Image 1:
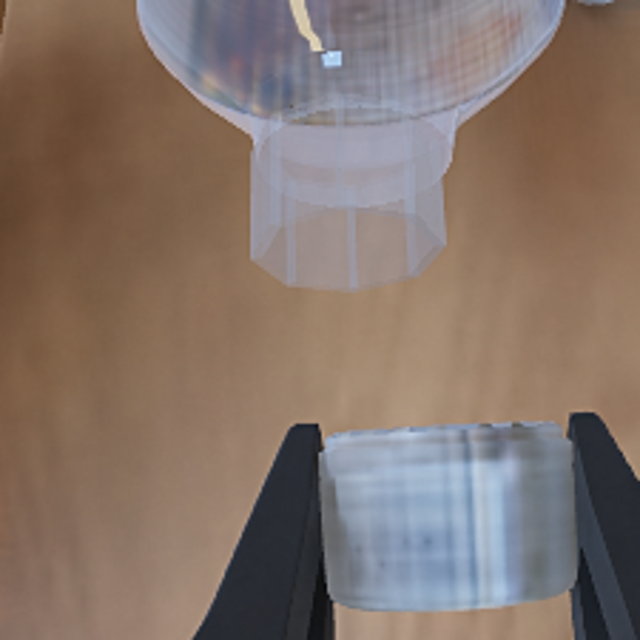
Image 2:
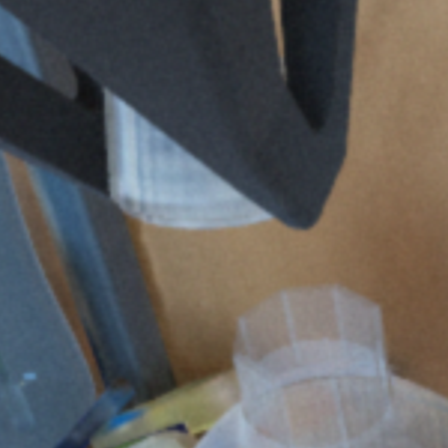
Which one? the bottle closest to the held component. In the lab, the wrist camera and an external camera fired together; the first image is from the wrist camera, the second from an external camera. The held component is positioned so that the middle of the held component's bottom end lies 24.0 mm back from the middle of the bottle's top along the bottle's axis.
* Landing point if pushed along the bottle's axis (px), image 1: (430, 239)
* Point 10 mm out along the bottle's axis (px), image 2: (296, 279)
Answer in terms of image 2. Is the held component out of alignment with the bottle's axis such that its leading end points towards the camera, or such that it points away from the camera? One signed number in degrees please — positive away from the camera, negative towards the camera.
-13
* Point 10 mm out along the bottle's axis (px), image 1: (350, 327)
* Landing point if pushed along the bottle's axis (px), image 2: (242, 326)
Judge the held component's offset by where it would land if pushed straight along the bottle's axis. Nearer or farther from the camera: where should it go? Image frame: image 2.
nearer
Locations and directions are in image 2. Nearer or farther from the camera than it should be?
farther
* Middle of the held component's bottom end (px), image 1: (443, 427)
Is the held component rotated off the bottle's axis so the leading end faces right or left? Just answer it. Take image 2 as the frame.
Left
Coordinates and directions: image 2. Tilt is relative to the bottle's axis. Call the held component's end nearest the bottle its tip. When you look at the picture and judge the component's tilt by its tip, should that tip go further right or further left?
The tip should go further right.
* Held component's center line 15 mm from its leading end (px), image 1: (450, 559)
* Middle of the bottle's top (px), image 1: (347, 252)
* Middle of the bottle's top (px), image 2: (306, 330)
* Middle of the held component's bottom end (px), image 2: (211, 200)
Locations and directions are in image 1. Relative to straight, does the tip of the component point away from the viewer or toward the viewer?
toward
